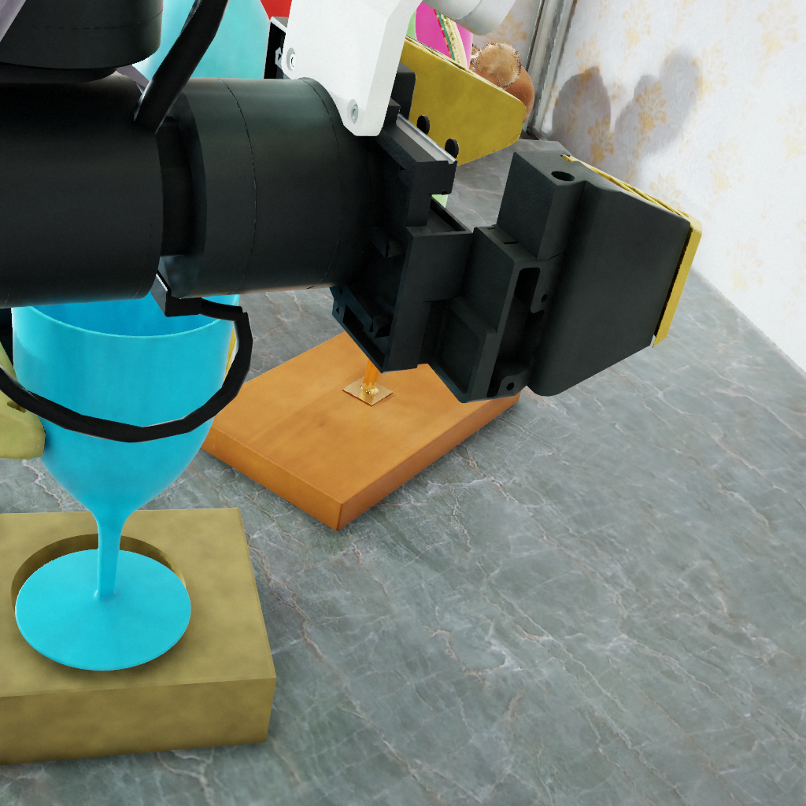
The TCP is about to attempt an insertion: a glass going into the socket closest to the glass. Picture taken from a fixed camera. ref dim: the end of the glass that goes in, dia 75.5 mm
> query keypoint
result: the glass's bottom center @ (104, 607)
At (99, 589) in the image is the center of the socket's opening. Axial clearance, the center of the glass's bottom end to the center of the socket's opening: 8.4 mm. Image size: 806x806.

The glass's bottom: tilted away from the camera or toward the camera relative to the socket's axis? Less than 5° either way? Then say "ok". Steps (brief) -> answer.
If it were straight, the glass would be seen about 46° from end-on
It's seen about 46° from end-on
Its tail end leans 46 - 46 = 0°
So: ok
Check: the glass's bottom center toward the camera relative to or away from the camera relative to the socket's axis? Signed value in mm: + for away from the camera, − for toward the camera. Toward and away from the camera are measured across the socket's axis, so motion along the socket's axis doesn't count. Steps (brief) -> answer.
Bottom at (104, 607), socket at (99, 589)
Gap along the axis ≈ 8.4 mm
Pushed straight in, it lands at (104, 621)
Its miss has a component of 32.5 px toward the camera
Scale that way ≈ 1.54 px/mm
Offset = 32.5 / 1.54 = 21.1 mm
So: -21.1
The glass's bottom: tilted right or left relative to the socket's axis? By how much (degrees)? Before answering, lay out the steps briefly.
Bottom at (104, 607)
50 mm back along its center line: (110, 521)
If it were straight, that would be at (109, 520)
The difference has a component of 1.2 px right
At about 2.44 px/mm, that's 1.2 / 2.44 = 0.5 mm
Its tail end leans asin(0.5 / 50) = 1° that way, so its bottom points left
So: Left, 1°
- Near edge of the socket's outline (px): (96, 651)
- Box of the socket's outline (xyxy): [10, 533, 185, 651]
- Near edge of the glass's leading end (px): (101, 671)
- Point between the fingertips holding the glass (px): (135, 419)
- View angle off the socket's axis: 47°
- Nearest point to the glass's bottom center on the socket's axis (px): (100, 575)
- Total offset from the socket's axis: 21.2 mm
